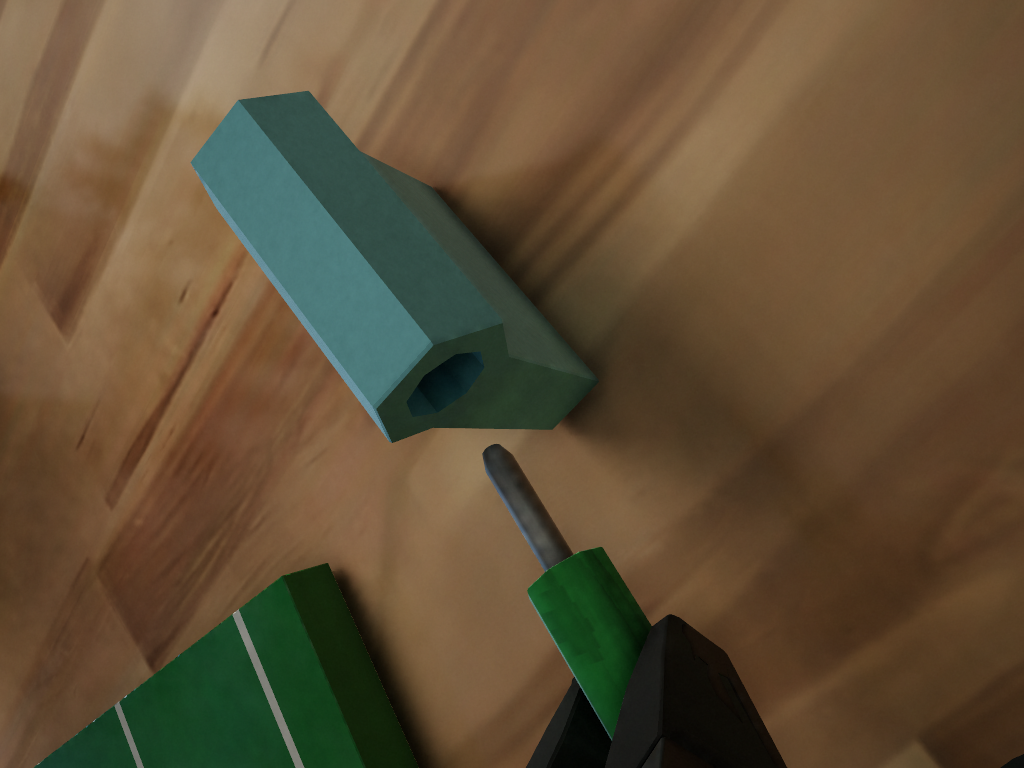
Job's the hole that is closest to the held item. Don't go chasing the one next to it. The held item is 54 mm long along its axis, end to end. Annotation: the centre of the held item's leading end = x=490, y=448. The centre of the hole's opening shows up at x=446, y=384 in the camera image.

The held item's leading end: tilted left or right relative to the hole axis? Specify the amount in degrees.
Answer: 7° right

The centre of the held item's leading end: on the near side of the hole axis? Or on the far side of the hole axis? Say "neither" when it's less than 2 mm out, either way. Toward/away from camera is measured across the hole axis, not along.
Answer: far side

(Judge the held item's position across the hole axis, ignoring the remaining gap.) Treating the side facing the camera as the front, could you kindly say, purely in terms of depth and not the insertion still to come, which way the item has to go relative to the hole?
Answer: Toward the front

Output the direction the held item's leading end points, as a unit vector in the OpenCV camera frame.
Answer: [-0.49, -0.78, 0.40]

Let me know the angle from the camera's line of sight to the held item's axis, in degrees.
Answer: 69

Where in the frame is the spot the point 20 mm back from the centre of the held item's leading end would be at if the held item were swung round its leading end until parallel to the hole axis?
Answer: x=566, y=544

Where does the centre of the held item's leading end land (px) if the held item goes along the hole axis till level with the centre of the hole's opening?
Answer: x=458, y=407
